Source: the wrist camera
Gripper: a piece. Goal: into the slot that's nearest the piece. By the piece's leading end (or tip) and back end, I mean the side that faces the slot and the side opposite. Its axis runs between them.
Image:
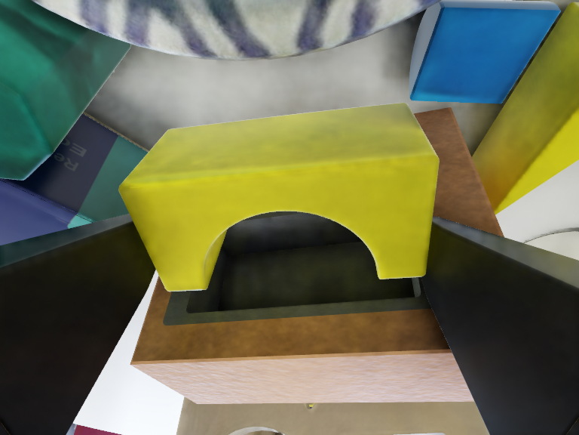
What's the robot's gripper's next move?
Tilt the piece's back end 10 degrees to the left and 11 degrees toward the viewer, pivoting on its leading end. Roll it 2 degrees clockwise, as seen from its back end. Move the piece 2.6 mm away from the viewer. Then guide it straight in.
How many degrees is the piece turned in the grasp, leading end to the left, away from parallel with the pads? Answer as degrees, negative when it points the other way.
-8
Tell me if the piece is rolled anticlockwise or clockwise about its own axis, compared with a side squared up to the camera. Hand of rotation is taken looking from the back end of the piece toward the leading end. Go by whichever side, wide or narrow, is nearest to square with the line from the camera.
Clockwise
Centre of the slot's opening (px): [297, 255]
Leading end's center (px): [294, 246]
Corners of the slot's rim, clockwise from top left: [207, 225], [403, 200], [423, 297], [185, 313]
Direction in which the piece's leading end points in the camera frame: [0.13, 0.80, 0.58]
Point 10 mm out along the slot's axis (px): [289, 234]
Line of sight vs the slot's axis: 37 degrees
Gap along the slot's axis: 7.9 mm
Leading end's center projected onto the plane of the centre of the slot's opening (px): [300, 262]
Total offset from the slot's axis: 2.6 mm
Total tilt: 15 degrees
